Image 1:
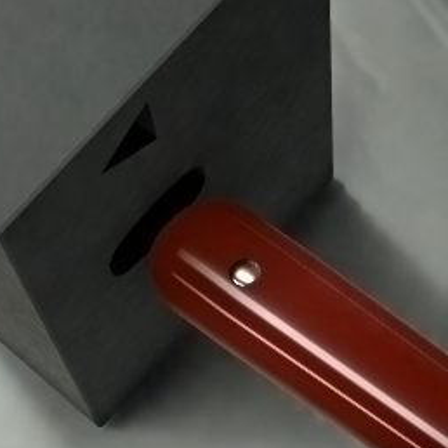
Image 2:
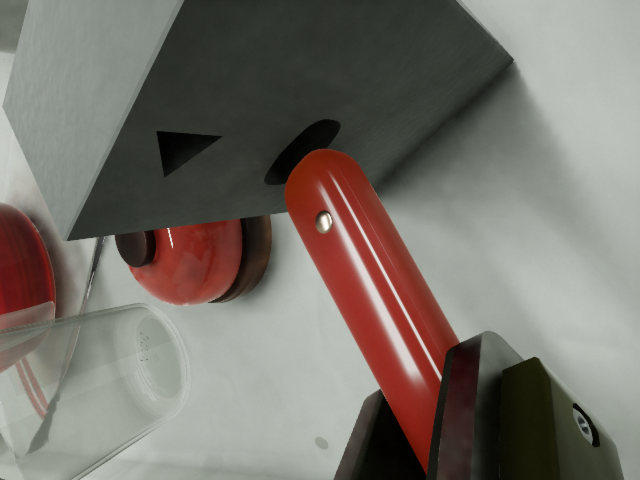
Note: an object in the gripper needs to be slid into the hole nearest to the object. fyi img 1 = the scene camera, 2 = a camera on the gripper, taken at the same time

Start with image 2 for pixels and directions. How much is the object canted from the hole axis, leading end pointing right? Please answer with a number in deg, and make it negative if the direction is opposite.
+5
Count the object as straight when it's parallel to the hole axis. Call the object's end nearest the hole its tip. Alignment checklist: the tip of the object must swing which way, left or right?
left
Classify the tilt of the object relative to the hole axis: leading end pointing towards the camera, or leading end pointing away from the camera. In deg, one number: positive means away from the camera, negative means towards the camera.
+8
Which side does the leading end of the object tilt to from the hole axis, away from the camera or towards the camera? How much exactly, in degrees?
8° away
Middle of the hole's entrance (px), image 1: (158, 221)
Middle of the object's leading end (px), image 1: (167, 229)
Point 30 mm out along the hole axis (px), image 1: (311, 342)
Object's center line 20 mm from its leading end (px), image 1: (267, 300)
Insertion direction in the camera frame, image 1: [-0.68, -0.60, 0.41]
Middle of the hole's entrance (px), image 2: (301, 154)
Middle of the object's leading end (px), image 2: (307, 160)
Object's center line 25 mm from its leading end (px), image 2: (358, 256)
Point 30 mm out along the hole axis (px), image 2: (377, 267)
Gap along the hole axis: 1.9 mm
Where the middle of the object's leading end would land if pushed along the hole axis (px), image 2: (302, 154)
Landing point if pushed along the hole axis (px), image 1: (158, 221)
